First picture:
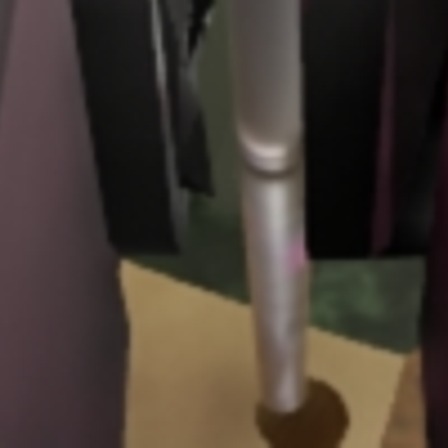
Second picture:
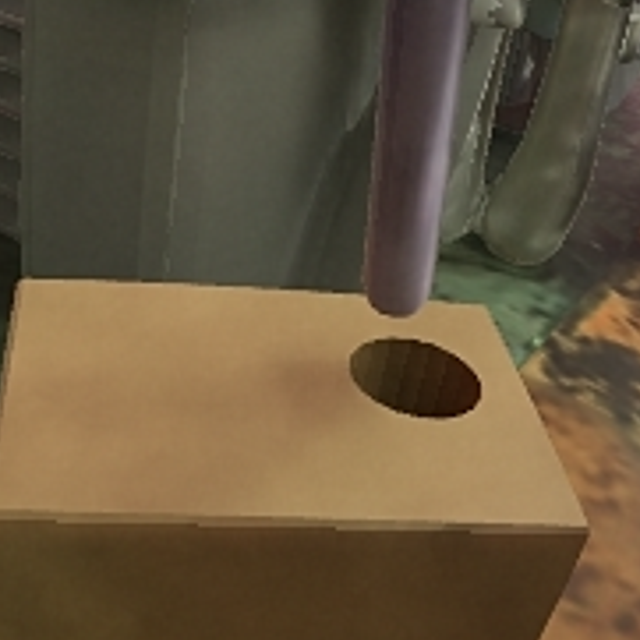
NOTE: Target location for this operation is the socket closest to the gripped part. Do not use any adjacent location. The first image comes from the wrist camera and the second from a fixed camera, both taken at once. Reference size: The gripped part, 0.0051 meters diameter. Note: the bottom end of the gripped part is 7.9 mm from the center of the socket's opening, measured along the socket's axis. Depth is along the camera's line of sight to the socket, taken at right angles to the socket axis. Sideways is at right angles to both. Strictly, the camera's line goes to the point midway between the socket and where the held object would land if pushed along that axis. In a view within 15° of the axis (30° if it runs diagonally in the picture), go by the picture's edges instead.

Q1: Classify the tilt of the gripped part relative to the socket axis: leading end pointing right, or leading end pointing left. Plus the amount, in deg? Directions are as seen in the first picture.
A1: right, 6°
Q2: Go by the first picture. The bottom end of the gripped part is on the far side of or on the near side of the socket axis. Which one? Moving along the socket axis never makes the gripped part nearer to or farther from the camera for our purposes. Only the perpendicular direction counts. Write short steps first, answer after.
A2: The first picture: leading end at (282, 394), socket at (302, 417)
The second picture: leading end at (396, 297), socket at (415, 376)
Let g be the gap along the axis, d the offset away from the first picture's camera, and s the offset to the right in the first picture
s ≈ -3.3 mm
In the first picture it looks 1.1 mm out along the axis: 0.38 g + 0.93 d + 0.02 s = 1.1
In the second picture it looks 5.3 mm out along the axis: 0.84 g + 0.54 d + 0.08 s = 5.3
Solving: g = 7.9 mm, d = -2.0 mm
So: near side
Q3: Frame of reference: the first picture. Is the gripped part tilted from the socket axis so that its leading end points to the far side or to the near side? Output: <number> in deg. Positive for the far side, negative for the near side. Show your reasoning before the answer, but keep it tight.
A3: Leading end at (282, 394)
50 mm back along its center line: (279, 271)
If it were straight, that would be at (395, 204)
The difference has a component of 106.6 px to the near side
At about 10.12 px/mm, that's 106.6 / 10.12 = 10.5 mm
Its top leans asin(10.5 / 50) = 12° that way, so its leading end points to the far side
So: 12
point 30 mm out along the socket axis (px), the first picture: (362, 325)
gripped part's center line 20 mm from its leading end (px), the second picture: (422, 62)
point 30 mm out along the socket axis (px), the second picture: (507, 17)
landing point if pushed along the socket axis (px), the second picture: (375, 382)
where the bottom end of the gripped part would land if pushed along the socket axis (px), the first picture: (269, 415)
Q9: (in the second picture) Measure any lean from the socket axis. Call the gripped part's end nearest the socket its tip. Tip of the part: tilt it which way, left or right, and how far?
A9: 4° to the left
